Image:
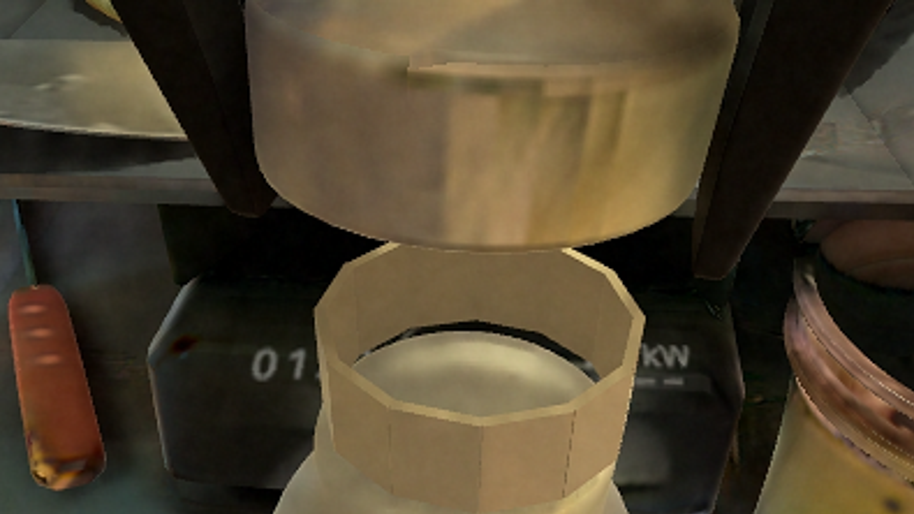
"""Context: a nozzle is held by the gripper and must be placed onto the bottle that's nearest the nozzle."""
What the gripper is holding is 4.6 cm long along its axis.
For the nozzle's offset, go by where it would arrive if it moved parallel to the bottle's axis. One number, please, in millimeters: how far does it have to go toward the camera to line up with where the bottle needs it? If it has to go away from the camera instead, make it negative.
-2.6 mm
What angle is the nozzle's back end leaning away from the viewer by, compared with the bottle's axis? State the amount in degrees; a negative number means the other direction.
1
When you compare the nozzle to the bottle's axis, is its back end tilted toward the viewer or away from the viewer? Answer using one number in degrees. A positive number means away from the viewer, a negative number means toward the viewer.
1
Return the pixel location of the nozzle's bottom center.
[480, 156]
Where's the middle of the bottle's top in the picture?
[480, 313]
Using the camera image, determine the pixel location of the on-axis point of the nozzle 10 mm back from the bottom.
[483, 58]
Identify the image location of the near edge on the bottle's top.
[476, 425]
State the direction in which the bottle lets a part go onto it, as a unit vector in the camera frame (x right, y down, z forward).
[-0.03, 0.74, 0.67]
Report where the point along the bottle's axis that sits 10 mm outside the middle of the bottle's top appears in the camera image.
[483, 240]
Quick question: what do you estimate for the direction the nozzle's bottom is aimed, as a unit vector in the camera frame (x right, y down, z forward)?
[-0.02, 0.75, 0.66]
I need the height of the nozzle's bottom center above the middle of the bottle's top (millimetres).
21.4 mm
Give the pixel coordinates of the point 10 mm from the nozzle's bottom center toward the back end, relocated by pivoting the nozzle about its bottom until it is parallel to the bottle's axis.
[483, 59]
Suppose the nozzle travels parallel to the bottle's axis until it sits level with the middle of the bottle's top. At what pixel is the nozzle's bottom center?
[473, 326]
